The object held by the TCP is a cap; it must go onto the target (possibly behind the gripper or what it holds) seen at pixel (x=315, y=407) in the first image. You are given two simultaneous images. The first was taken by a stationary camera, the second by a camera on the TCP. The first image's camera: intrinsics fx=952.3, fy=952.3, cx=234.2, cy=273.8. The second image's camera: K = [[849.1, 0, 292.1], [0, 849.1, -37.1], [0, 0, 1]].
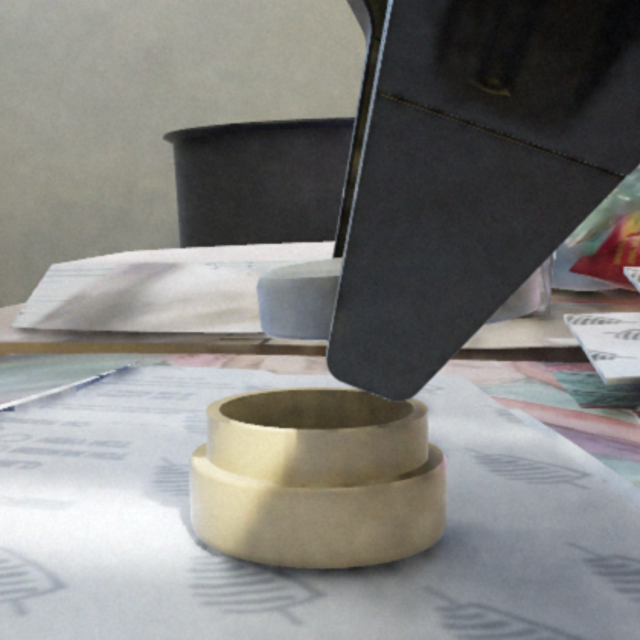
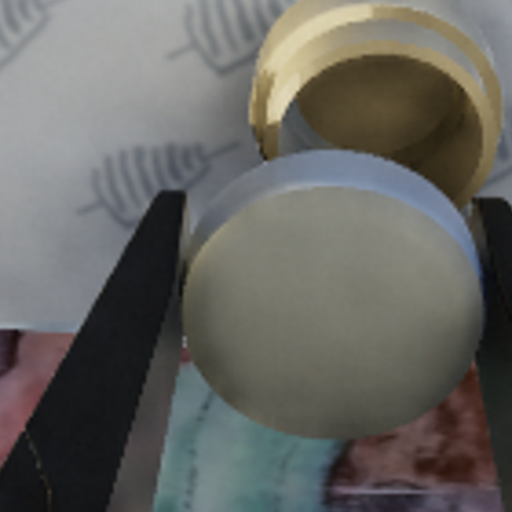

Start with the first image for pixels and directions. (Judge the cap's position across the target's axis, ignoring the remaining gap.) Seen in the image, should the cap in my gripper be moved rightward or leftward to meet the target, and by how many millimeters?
Leftward, 12.2 mm
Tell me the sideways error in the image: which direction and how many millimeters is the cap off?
Right, 12.2 mm
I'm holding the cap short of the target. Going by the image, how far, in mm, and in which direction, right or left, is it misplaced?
12.2 mm, right
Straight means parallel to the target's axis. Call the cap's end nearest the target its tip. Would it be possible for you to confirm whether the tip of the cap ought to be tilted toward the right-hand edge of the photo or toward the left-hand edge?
It ought to be tilted toward the left-hand edge.
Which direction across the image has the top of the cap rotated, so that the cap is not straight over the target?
Left
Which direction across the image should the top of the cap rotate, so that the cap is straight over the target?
Right
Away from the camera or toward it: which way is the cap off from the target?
toward
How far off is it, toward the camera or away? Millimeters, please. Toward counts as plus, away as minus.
+6.2 mm
